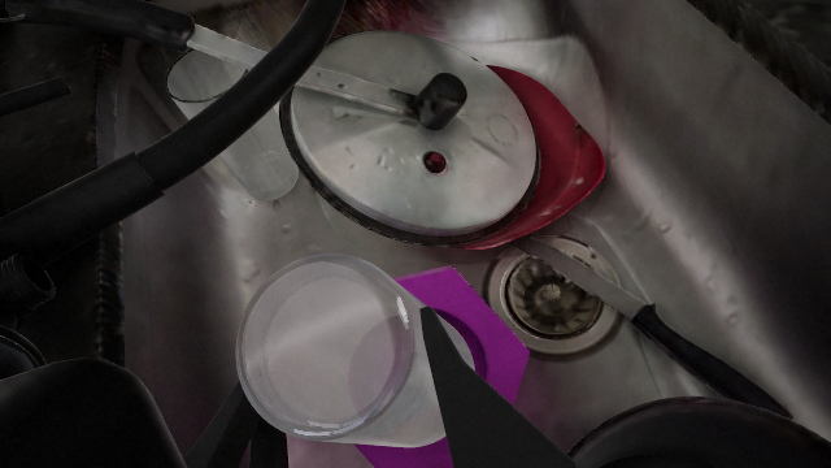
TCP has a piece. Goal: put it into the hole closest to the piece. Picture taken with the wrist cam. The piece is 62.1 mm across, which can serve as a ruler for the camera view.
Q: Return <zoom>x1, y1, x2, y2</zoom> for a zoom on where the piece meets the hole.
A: <zoom>240, 178, 530, 468</zoom>
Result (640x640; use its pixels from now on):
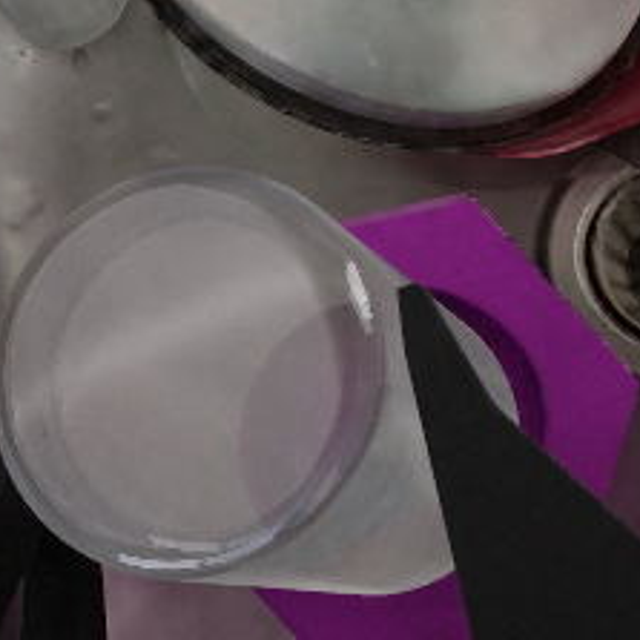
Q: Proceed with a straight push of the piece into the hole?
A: No. Tilt the piece's rear end 6° to the right and 17° toward the bottom of the picture, pivoting on its leading end. Shift the piece 5 mm to the right and 2 mm toward the bottom of the picture. Then slide it straight in.
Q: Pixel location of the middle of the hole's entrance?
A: (398, 435)
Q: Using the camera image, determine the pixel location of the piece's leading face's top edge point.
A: (380, 292)
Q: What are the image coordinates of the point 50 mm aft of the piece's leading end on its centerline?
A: (330, 425)
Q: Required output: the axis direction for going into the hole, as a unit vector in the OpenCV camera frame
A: [0.03, 0.00, 1.00]
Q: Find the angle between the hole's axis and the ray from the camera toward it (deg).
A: 15°
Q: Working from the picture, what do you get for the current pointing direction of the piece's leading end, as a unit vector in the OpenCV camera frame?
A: [0.14, 0.30, 0.94]
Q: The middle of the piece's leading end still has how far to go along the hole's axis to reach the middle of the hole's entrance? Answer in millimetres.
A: Unclear from nearly end-on: roughly 0 to 21 mm. A side view would help.
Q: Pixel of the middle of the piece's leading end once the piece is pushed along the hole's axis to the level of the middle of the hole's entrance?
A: (376, 426)
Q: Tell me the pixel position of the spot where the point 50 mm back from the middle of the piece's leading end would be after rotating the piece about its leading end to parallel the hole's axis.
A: (360, 515)
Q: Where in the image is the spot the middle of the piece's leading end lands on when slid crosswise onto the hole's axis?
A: (397, 447)
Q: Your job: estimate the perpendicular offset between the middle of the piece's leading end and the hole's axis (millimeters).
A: 5 mm
